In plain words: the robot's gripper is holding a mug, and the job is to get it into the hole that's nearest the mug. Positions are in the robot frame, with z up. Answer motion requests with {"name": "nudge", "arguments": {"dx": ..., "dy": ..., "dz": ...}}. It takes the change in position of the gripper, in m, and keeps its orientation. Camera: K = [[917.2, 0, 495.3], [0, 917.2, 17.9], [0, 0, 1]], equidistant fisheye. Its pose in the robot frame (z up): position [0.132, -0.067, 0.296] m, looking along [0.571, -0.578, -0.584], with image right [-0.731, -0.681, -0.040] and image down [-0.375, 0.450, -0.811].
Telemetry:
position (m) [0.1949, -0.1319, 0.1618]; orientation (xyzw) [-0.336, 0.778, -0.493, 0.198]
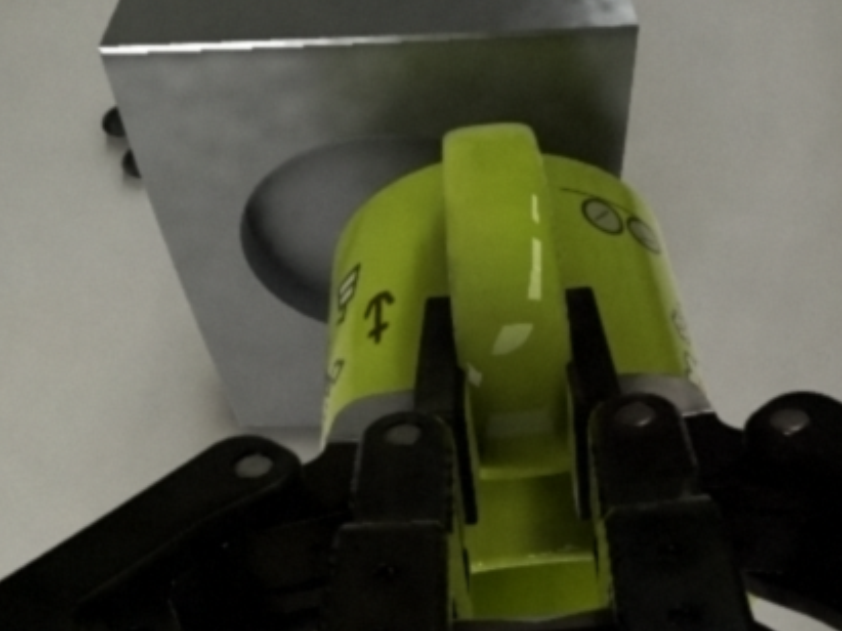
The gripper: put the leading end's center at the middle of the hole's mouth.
{"name": "nudge", "arguments": {"dx": 0.0327, "dy": 0.0076, "dz": -0.0095}}
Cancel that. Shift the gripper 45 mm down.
{"name": "nudge", "arguments": {"dx": 0.0000, "dy": 0.0000, "dz": -0.0450}}
